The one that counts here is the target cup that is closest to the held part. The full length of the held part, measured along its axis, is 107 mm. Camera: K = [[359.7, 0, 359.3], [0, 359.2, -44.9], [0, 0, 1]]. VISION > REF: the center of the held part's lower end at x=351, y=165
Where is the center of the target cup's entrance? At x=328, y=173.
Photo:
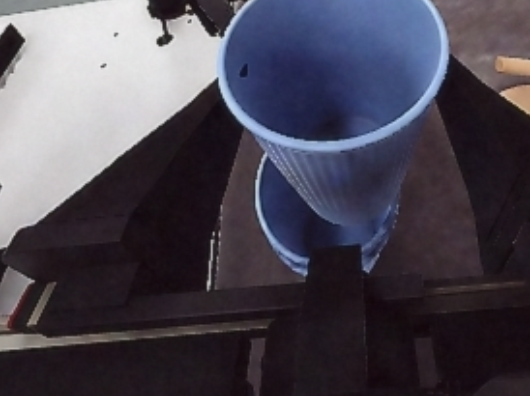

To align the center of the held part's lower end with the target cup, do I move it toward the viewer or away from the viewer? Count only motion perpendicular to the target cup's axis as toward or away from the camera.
Away
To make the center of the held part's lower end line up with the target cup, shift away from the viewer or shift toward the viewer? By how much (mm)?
Away, 4.2 mm
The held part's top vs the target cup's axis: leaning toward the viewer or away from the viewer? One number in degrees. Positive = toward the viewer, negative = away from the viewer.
0
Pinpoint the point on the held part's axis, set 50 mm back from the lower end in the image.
x=344, y=116
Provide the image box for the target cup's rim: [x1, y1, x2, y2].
[259, 110, 395, 260]
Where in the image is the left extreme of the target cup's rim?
x=259, y=189
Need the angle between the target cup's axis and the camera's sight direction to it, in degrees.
22°
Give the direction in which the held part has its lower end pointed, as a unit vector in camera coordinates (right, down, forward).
[0.05, 0.80, 0.60]
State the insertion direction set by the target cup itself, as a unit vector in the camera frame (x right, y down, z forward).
[0.03, 0.80, 0.60]
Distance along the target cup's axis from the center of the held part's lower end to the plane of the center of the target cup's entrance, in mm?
Can't tell exactly from this far: roughly 11 to 36 mm. A closer look would settle it.
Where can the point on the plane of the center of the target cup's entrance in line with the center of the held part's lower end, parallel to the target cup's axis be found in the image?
x=352, y=176
